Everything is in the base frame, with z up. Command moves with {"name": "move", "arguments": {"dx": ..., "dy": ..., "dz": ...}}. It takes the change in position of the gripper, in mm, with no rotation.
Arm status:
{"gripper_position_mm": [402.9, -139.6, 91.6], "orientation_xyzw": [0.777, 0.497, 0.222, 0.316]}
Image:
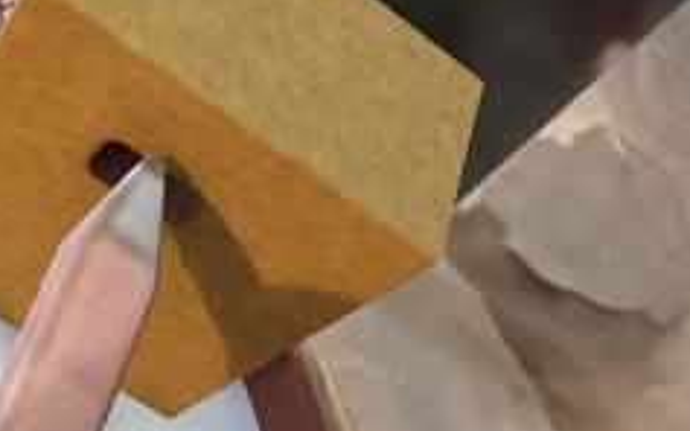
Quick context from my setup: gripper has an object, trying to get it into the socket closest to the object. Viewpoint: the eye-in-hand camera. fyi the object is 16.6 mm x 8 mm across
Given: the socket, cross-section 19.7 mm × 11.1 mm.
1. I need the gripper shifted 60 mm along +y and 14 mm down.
{"name": "move", "arguments": {"dx": 0.0, "dy": 60.0, "dz": -14.0}}

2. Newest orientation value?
[0.777, 0.497, 0.222, 0.316]
